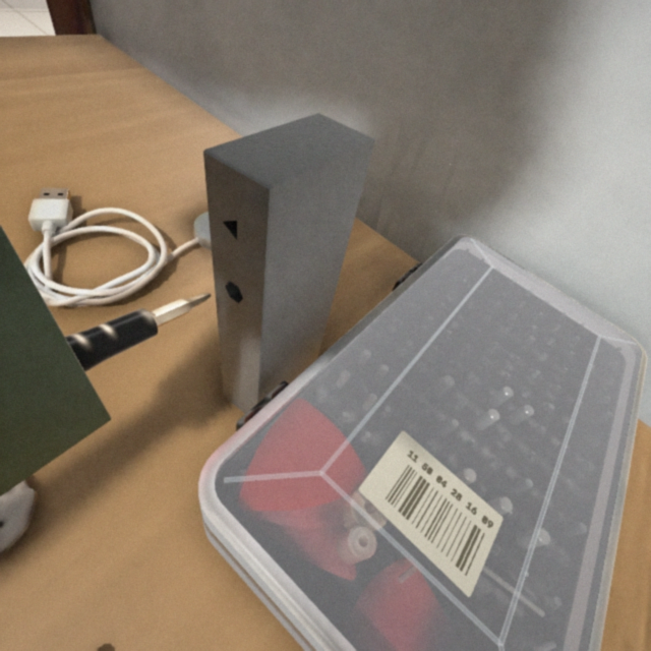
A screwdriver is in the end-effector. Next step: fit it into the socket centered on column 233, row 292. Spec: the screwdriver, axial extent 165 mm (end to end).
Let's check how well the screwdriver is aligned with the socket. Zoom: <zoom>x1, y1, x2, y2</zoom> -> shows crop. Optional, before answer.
<zoom>110, 210, 280, 380</zoom>
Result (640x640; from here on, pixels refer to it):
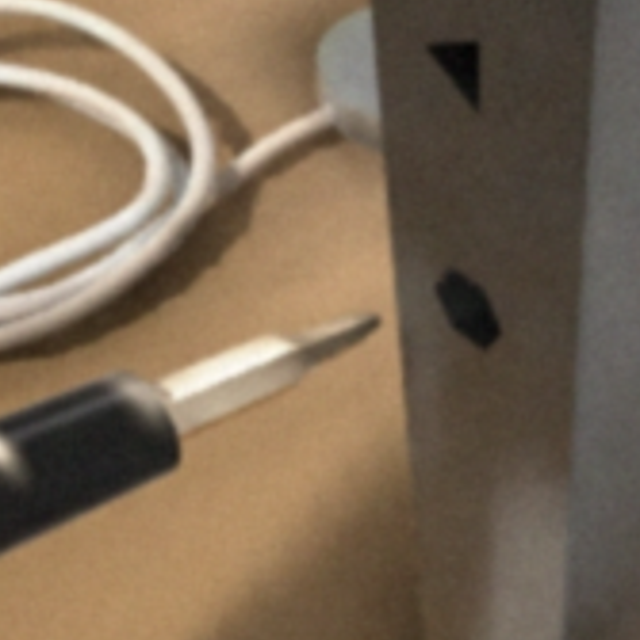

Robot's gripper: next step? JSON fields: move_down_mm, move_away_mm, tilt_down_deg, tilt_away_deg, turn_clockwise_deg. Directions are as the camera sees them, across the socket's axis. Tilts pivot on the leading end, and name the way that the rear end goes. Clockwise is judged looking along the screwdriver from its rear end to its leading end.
{"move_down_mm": 2.8, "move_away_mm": -6.8, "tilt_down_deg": 7, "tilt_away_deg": 9, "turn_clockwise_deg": 0}
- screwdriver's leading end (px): (377, 319)
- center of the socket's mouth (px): (467, 309)
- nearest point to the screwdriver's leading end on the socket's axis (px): (438, 328)
